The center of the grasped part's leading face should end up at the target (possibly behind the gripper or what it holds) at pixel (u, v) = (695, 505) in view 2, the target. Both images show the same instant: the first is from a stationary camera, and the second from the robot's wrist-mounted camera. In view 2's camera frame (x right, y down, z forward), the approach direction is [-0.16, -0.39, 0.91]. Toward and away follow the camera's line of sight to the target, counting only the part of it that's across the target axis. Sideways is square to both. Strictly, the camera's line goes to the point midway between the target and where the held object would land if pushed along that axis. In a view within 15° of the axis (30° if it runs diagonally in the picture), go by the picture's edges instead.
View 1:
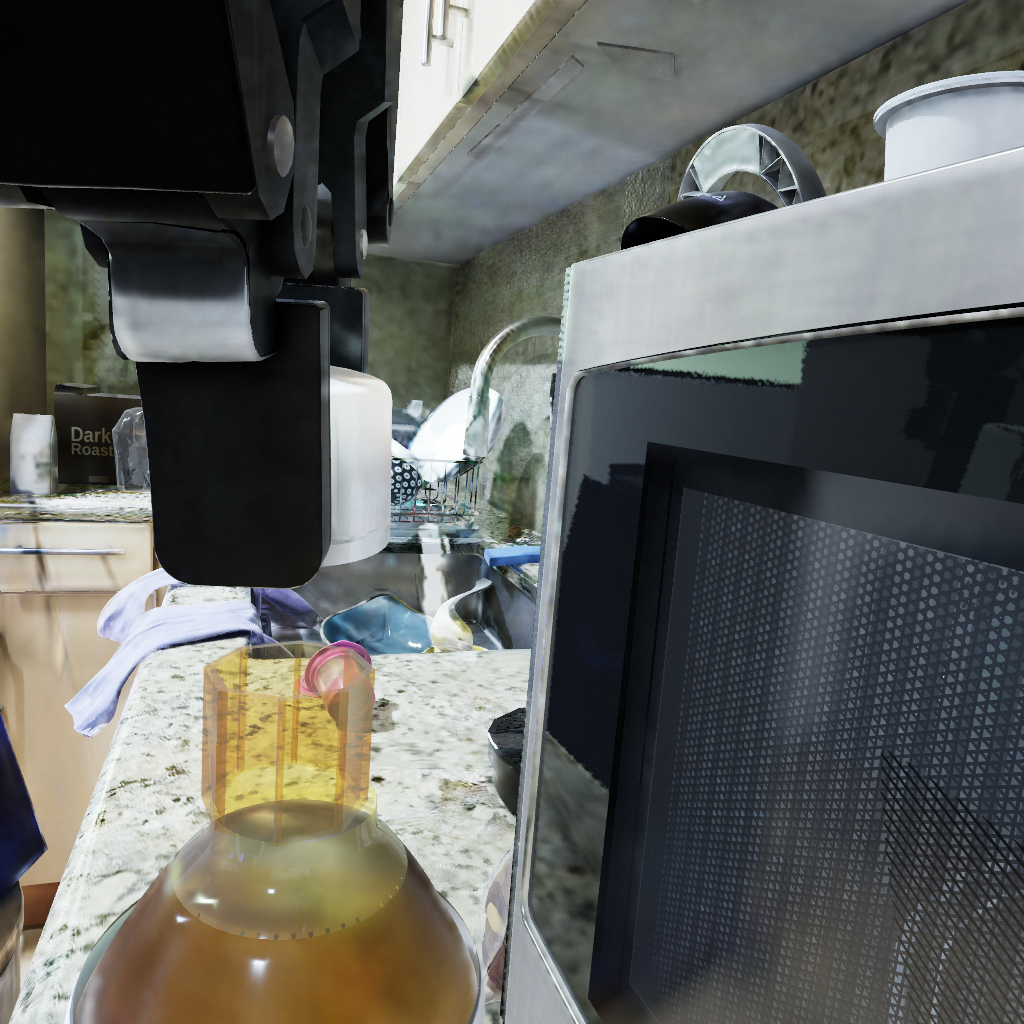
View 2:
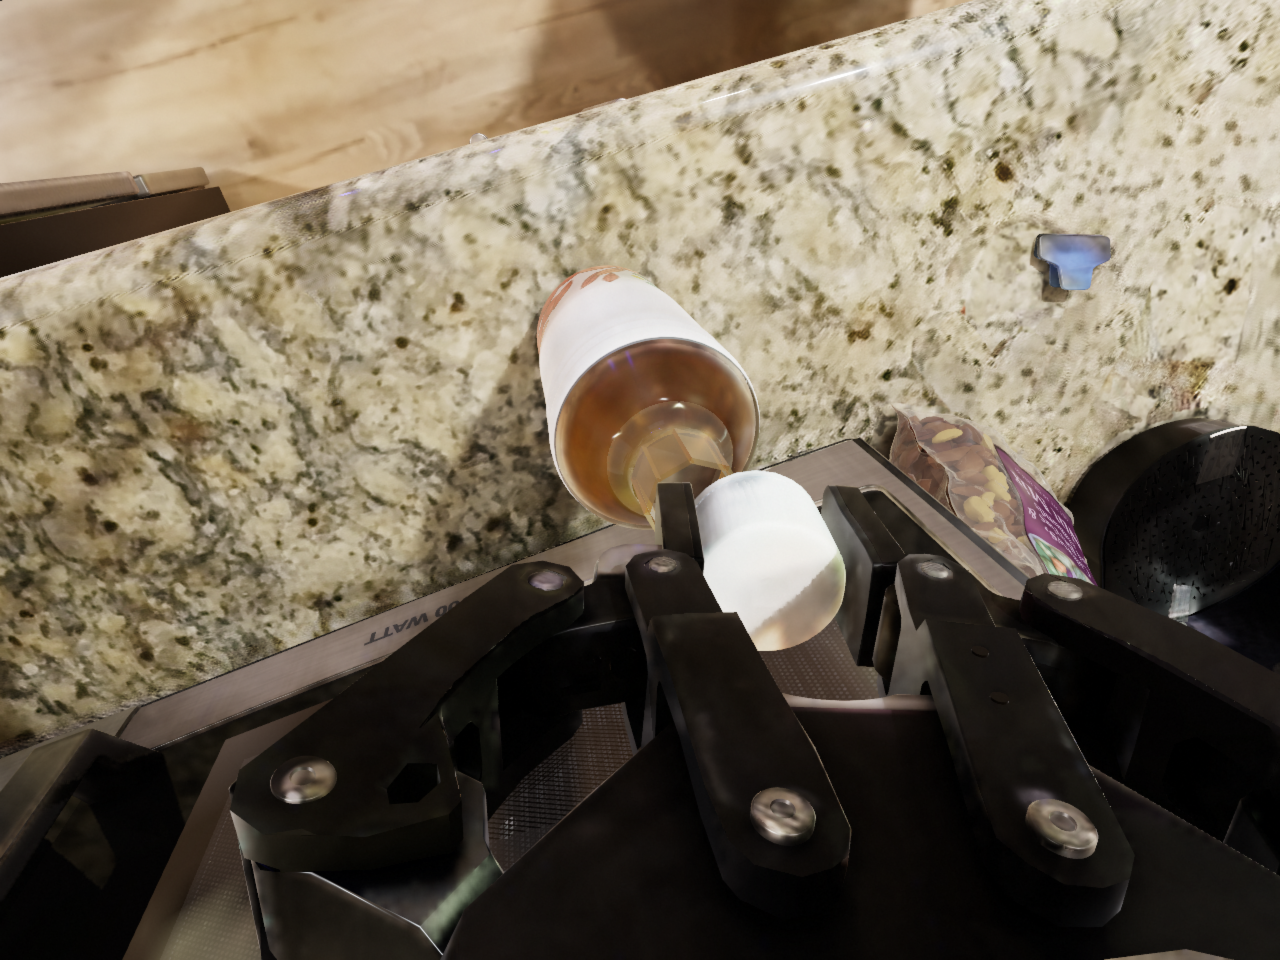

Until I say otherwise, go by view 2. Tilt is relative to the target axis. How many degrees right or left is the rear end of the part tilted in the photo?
9° left.
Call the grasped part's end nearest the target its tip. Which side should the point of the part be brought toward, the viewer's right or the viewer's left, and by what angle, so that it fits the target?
The viewer's left, 9°
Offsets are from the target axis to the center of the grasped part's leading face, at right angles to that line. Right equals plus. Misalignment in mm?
7.9 mm
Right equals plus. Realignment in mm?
-7.9 mm
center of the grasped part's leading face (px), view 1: [292, 530]
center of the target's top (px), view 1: [290, 667]
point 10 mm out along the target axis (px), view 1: [293, 604]
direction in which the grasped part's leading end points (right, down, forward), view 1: [-0.13, 0.94, 0.30]
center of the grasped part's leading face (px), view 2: [751, 533]
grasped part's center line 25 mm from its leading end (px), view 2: [769, 597]
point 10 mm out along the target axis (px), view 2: [705, 523]
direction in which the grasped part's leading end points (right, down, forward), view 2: [0.00, -0.43, 0.90]
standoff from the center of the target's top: 19.8 mm
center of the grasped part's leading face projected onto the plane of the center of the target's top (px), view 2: [727, 495]
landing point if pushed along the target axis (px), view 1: [288, 649]
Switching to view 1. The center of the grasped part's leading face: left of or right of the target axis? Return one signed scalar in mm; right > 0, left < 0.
-0.4
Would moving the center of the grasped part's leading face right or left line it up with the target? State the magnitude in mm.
right, 0.4 mm
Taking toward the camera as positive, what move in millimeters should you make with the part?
8.2 mm
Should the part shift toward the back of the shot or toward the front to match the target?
Toward the front
